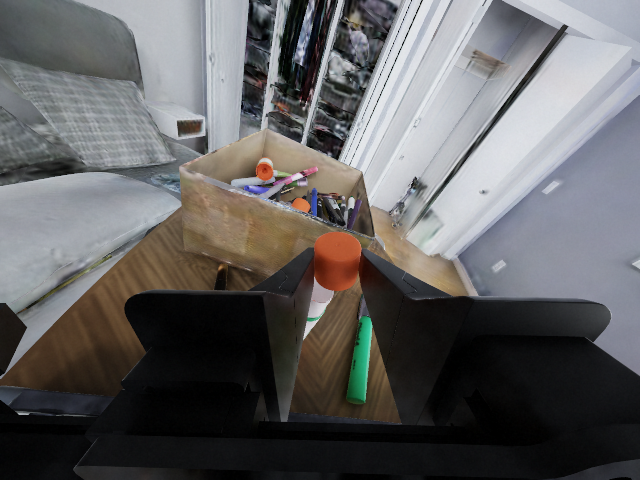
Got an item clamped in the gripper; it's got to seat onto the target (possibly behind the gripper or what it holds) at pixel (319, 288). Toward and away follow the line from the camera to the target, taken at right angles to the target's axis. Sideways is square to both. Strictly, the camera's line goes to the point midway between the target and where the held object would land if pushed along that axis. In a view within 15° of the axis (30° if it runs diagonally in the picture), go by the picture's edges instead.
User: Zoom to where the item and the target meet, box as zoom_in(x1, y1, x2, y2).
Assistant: zoom_in(270, 190, 410, 330)
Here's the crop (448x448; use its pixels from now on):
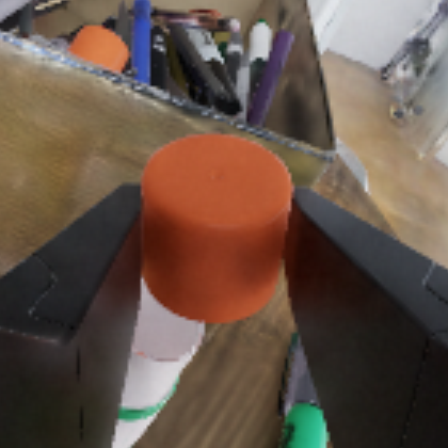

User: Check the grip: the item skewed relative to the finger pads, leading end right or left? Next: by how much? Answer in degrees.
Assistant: 0°

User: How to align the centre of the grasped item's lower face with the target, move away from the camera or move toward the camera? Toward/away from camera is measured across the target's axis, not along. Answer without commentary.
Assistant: away

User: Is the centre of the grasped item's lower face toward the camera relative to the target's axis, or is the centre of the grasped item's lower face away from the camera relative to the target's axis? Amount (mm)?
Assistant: toward, 5.7 mm

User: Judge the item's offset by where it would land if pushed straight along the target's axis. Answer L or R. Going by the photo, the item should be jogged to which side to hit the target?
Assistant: L

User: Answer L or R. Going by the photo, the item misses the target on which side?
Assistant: R
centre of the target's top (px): [156, 315]
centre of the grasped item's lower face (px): [209, 268]
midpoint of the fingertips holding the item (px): [210, 212]
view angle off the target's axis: 40°
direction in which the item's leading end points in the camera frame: [0.00, 0.79, 0.62]
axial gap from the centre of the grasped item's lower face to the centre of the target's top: 26.7 mm
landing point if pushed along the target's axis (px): [160, 342]
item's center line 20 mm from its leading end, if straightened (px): [256, 197]
